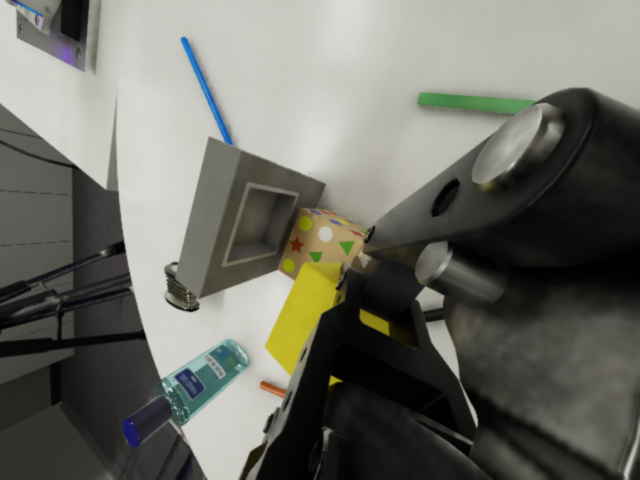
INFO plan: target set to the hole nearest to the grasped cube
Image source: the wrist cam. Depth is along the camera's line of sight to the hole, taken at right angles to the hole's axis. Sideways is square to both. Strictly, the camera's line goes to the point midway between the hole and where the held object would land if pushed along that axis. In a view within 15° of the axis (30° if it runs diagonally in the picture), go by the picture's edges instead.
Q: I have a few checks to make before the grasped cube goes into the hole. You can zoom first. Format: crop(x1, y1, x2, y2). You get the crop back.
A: crop(90, 100, 420, 430)
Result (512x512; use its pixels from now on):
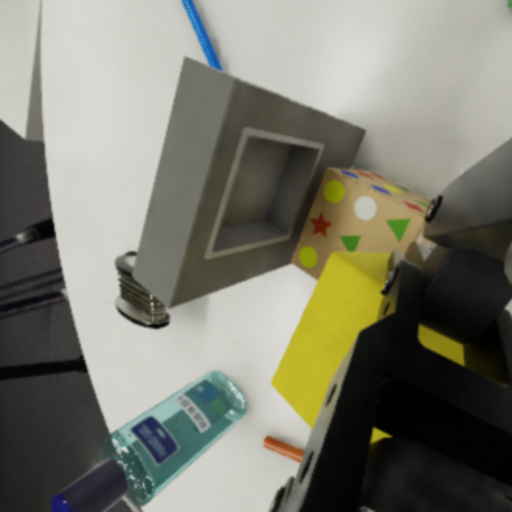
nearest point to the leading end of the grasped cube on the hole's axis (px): (375, 256)
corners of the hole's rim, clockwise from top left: (247, 135), (320, 149), (287, 235), (211, 253)

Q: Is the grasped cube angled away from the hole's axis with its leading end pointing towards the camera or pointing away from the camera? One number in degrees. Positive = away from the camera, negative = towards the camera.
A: 10

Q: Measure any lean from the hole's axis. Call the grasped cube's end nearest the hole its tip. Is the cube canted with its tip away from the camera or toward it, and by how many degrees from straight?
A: Tip away from the camera, 10°

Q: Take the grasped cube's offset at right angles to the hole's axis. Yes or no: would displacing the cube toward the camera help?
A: No
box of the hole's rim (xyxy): [211, 135, 320, 253]

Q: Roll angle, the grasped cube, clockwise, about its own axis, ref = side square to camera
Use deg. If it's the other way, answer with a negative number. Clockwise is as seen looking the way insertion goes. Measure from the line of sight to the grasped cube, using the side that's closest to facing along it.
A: -25

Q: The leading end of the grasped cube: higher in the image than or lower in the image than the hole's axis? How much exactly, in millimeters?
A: 24 mm lower

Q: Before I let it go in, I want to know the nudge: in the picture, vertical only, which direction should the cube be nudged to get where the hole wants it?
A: Up

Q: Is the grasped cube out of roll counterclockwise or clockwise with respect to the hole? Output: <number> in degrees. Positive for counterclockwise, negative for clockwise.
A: -7

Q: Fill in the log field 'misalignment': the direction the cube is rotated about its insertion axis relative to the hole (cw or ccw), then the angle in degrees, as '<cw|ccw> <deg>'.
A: cw 7
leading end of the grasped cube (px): (341, 308)
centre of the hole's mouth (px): (271, 195)
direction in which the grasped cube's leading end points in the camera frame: [-0.76, -0.43, 0.49]
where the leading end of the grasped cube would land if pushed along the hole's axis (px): (237, 237)
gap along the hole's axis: 56 mm
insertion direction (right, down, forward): [-0.83, -0.46, 0.33]
